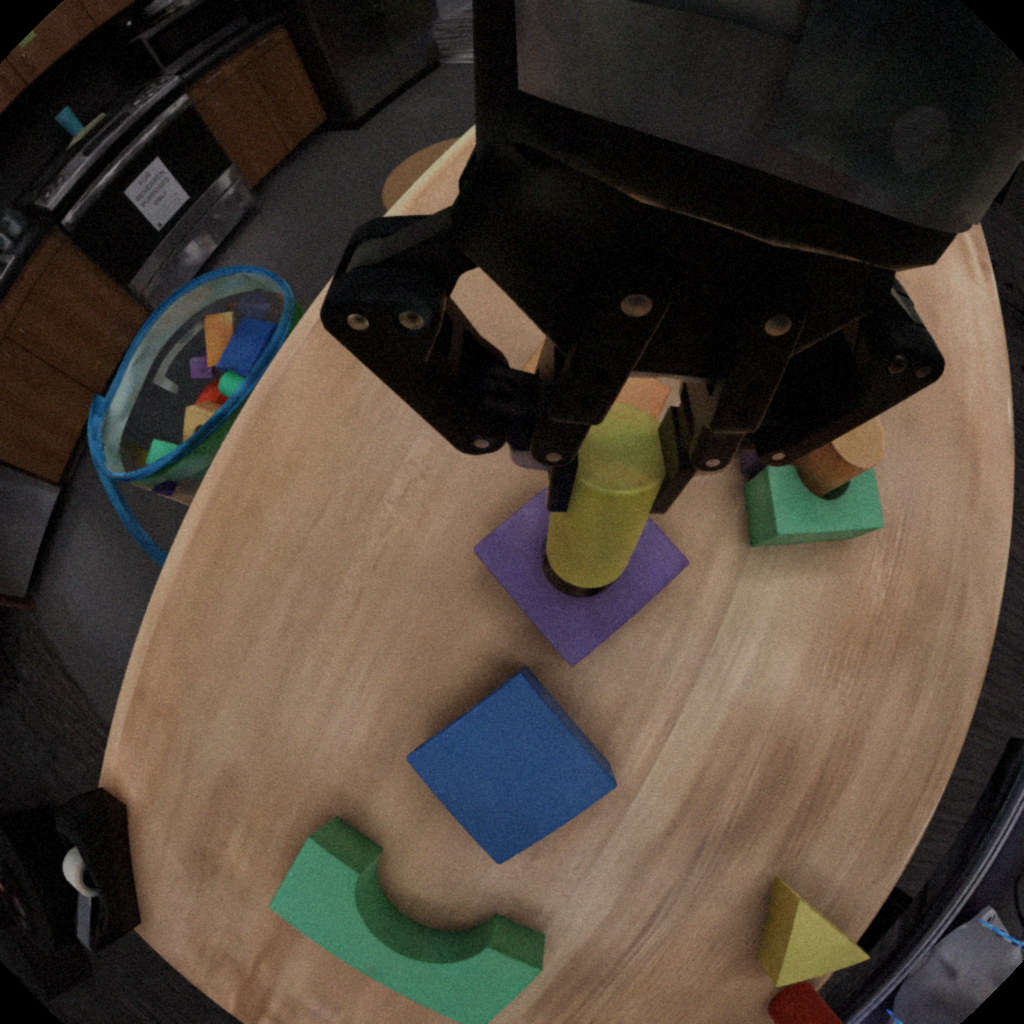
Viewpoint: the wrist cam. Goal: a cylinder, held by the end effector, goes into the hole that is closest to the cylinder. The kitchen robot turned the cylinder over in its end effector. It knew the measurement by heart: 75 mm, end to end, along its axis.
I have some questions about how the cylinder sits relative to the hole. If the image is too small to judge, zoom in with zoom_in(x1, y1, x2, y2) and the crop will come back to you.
zoom_in(520, 460, 750, 690)
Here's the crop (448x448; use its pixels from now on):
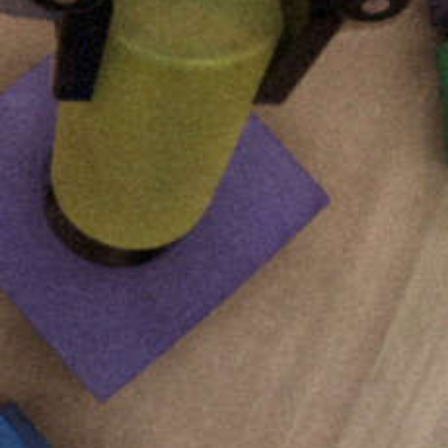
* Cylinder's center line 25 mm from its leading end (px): [147, 121]
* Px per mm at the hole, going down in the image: 4.0
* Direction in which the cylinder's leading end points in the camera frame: [0.01, 0.52, 0.85]

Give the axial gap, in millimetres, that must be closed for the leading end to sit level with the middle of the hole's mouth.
Hard to tell from nearly end-on: probably 1 to 24 mm. A side view would settle it.
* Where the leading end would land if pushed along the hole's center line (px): [129, 181]
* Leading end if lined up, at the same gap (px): [121, 181]

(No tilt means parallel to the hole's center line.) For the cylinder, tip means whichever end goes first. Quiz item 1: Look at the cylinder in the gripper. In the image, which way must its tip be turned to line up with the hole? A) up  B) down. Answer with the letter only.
A

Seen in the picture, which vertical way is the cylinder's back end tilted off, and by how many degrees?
Up, 18°

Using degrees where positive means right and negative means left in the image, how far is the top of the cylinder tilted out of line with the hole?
5°

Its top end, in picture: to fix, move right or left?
left

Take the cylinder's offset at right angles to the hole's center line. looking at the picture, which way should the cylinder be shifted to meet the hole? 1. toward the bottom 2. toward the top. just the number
1

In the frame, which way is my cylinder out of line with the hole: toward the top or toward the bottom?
top
